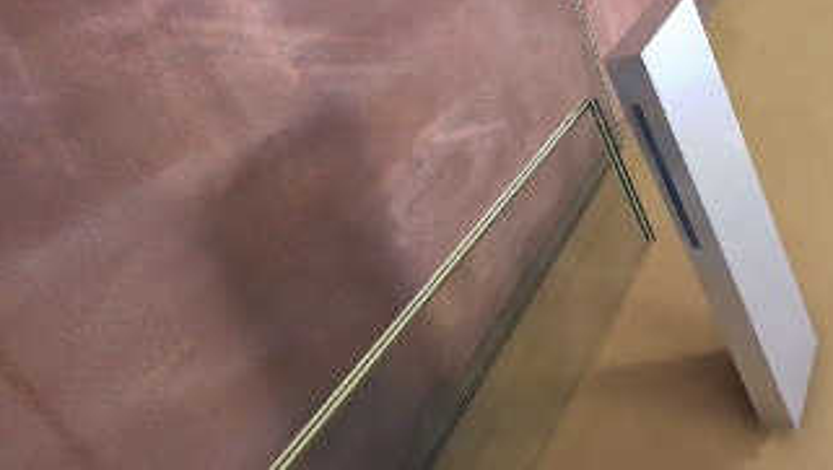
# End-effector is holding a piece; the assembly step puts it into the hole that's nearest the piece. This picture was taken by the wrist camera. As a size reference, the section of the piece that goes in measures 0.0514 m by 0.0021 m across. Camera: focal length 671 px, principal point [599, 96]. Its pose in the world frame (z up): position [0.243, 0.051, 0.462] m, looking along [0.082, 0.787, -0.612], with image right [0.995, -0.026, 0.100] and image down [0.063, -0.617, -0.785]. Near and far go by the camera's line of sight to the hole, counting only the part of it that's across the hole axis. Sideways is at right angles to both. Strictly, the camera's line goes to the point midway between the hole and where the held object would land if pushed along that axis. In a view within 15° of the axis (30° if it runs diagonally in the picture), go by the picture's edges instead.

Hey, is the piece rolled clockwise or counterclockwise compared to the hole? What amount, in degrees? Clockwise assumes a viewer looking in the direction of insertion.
0°
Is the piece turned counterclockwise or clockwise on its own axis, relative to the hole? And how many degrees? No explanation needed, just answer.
0°
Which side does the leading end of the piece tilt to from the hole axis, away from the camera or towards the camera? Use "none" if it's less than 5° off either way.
none
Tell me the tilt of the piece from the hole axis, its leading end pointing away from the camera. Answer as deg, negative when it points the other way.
1
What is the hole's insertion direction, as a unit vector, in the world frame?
[0.44, 0.90, 0.00]
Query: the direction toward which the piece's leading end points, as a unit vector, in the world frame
[0.44, 0.90, -0.02]
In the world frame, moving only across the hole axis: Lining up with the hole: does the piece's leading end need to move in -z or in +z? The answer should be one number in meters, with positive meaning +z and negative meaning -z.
-0.0012
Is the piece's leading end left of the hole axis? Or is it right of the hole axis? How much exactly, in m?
0.0121 m left
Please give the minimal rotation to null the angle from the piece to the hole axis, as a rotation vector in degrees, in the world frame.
[1, 0, 0]
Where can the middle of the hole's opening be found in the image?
[667, 180]
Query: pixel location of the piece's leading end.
[624, 169]
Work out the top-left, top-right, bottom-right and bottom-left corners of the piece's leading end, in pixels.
[588, 96], [595, 95], [657, 236], [651, 236]
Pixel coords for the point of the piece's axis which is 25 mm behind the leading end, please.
[588, 226]
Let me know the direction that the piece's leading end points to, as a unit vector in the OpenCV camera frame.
[0.41, -0.51, 0.75]
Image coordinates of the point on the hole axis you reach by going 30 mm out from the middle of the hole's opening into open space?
[627, 252]
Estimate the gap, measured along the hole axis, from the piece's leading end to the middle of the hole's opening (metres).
0.0036
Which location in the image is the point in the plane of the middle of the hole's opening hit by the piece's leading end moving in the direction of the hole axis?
[629, 162]
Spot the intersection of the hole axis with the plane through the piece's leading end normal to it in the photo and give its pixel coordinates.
[663, 187]
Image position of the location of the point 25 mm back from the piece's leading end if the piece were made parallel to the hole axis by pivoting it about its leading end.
[588, 227]
